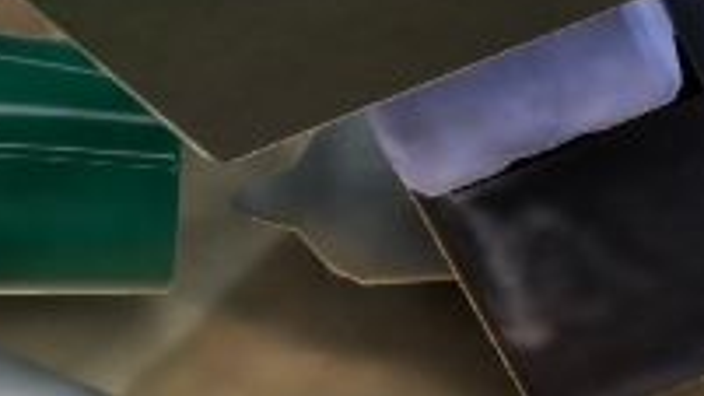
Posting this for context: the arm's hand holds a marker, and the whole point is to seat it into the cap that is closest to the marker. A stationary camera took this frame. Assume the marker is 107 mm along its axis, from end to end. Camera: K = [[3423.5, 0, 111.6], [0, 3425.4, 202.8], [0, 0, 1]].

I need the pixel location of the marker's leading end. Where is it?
(231, 202)
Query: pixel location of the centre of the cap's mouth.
(177, 173)
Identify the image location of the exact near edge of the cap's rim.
(178, 173)
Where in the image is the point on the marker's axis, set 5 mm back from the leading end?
(308, 197)
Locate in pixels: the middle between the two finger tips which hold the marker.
(665, 244)
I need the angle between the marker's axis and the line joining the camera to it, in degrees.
87°
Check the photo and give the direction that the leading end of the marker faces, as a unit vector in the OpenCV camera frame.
[-0.99, 0.08, 0.08]
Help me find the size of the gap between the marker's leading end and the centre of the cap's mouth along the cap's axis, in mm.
3.7 mm
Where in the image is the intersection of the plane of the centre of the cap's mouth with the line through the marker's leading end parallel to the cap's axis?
(175, 200)
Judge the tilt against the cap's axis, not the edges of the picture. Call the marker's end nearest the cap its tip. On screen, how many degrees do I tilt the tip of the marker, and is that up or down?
7°, up
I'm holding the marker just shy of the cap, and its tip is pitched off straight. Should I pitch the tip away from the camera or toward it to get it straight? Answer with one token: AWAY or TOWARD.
TOWARD
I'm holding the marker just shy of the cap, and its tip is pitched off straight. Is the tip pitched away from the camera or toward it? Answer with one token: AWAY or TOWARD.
AWAY
